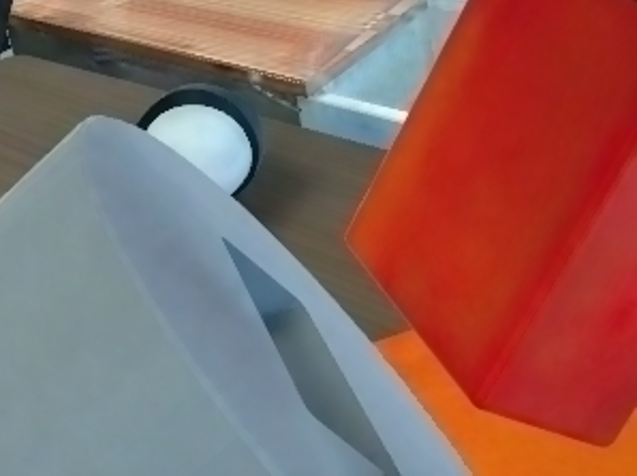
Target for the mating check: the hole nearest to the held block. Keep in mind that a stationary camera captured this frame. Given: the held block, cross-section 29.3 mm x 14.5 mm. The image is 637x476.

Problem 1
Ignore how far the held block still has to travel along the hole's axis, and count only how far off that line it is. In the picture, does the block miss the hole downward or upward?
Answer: It misses downward in the picture.
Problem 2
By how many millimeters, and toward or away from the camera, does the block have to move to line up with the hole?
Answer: 20 mm away from the camera.
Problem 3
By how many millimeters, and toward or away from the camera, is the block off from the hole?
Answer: 20 mm toward the camera.
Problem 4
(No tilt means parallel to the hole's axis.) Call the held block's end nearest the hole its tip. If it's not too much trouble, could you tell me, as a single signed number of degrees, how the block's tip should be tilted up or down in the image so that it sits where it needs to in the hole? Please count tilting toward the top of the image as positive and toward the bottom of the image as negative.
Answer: +18.2°
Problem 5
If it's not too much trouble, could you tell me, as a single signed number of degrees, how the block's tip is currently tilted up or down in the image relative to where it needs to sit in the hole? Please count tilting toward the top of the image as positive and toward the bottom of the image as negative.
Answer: -18.2°
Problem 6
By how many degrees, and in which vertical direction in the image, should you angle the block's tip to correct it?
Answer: 18.2° up
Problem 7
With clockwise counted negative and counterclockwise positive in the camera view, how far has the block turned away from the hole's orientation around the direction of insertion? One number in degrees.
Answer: -3.0°
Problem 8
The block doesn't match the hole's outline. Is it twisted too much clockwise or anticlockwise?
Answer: clockwise
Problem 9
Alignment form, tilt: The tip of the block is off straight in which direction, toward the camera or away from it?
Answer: The tip is off straight by 13.4° away from the camera.
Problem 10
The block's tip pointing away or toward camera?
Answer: away
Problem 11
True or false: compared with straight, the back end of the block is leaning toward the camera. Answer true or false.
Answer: true
